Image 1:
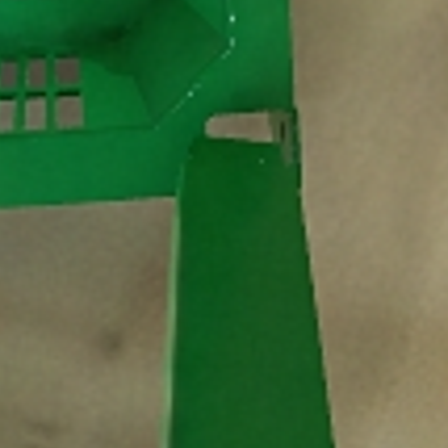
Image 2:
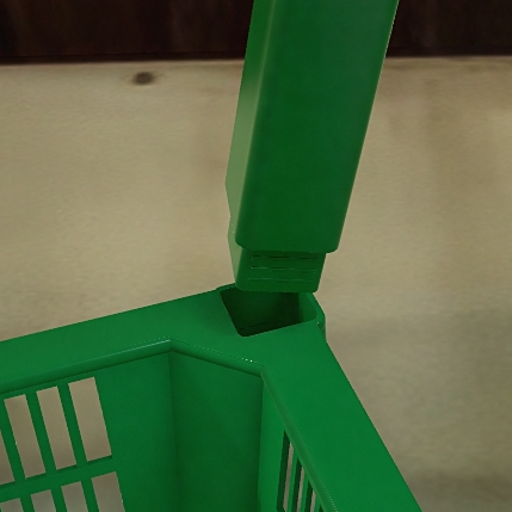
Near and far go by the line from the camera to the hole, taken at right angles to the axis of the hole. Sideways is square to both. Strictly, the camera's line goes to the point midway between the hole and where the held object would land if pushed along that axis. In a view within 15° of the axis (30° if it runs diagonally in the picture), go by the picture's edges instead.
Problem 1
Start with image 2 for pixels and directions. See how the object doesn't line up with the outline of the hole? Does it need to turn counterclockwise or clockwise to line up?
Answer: counterclockwise
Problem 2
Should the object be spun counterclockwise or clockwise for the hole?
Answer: Counterclockwise
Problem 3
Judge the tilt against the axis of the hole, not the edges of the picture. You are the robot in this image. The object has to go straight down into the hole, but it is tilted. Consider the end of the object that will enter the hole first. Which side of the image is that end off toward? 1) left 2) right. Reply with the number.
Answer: 1
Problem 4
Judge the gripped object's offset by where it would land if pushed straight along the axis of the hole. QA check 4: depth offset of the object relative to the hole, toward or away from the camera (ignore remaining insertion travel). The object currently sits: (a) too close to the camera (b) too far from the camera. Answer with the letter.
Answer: a
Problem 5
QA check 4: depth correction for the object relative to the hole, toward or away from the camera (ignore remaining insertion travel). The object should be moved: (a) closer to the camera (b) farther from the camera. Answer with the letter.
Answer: b
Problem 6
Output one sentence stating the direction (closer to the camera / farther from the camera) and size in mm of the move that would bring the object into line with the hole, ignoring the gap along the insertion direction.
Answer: Move it 5.2 mm farther from the camera.
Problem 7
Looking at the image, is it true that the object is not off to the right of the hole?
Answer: No
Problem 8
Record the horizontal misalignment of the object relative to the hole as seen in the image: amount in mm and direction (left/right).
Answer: 1.5 mm right
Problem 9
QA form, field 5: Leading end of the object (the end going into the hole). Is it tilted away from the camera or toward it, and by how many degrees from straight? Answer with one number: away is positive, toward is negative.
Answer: 3.9°
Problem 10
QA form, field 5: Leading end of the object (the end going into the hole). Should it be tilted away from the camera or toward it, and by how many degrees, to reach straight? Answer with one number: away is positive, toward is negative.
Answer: -3.9°
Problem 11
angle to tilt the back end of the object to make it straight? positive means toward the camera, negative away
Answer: -3.9°
